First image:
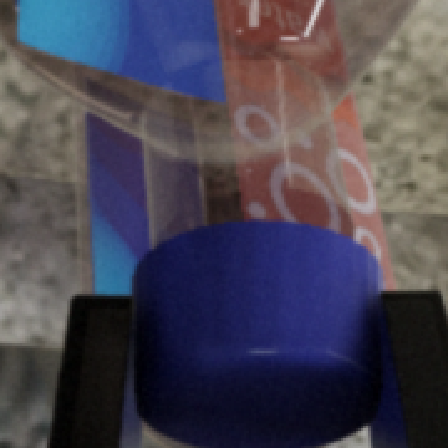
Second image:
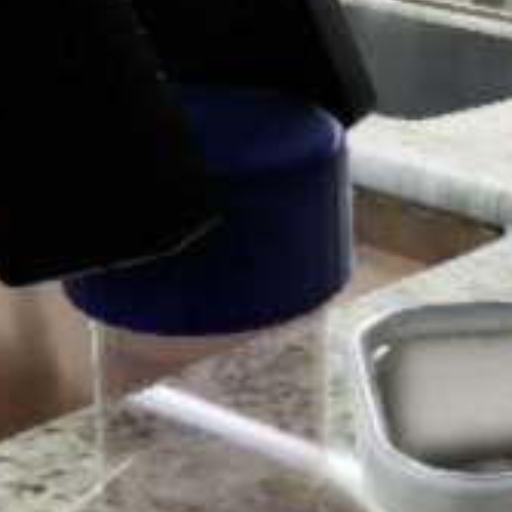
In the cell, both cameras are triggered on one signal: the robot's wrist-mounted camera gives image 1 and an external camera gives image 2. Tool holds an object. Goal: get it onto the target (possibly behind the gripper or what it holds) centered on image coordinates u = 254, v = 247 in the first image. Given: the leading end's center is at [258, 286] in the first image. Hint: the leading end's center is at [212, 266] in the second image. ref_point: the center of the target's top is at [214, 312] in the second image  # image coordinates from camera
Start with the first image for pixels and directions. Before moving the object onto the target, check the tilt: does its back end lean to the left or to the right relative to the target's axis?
Left
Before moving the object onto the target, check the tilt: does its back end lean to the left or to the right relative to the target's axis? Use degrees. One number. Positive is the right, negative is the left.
-6
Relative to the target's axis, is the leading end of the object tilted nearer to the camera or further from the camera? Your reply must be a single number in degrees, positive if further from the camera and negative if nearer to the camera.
-1
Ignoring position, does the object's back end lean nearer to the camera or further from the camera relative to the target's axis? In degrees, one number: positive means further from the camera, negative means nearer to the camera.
+1
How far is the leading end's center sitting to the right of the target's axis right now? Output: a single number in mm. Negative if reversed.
-0.3
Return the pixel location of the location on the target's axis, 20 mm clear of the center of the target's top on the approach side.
[274, 389]
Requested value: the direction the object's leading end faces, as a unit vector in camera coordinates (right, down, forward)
[0.00, -0.74, 0.67]
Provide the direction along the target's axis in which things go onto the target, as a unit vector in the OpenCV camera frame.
[-0.10, -0.72, 0.69]
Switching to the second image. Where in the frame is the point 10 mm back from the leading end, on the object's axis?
[207, 184]
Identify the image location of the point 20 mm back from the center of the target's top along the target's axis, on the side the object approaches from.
[209, 143]
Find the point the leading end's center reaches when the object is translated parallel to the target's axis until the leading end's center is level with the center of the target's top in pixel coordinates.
[214, 313]
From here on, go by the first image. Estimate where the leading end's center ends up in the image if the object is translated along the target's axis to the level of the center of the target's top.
[252, 247]
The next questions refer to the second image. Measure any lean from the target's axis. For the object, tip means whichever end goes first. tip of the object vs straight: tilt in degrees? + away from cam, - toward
+6°
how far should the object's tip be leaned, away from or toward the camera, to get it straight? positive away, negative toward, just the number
-6°
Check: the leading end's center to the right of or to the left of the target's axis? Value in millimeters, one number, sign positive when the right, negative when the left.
0.0
